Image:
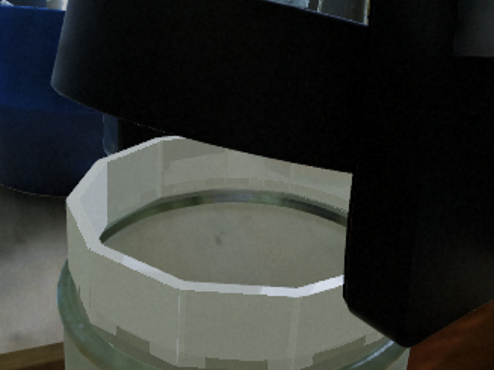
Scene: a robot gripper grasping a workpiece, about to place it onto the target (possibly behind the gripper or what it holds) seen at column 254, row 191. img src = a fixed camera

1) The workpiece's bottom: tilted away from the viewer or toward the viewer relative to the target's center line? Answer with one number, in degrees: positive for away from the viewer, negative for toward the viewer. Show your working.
If it were straight, the workpiece would be seen about 70° from end-on
It's seen about 83° from end-on
Its top leans 83 - 70 = 13° away from the viewer, so its bottom points toward the viewer
So: -13
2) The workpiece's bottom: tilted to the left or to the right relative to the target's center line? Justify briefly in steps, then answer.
Bottom at (267, 127)
10 mm back along its center line: (284, 49)
If it were straight, that would be at (274, 49)
The difference has a component of 10.8 px to the right
At about 8.19 px/mm, that's 10.8 / 8.19 = 1.3 mm
Its top leans asin(1.3 / 10) = 7° that way, so its bottom points to the left
So: Left
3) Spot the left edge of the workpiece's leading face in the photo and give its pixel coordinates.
(60, 81)
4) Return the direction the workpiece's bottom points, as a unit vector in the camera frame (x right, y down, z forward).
[-0.23, 0.97, 0.10]
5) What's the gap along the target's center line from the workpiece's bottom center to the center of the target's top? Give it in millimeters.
8.9 mm
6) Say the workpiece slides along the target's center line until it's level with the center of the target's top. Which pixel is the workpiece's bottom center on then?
(261, 191)
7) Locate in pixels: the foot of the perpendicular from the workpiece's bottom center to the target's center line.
(259, 127)
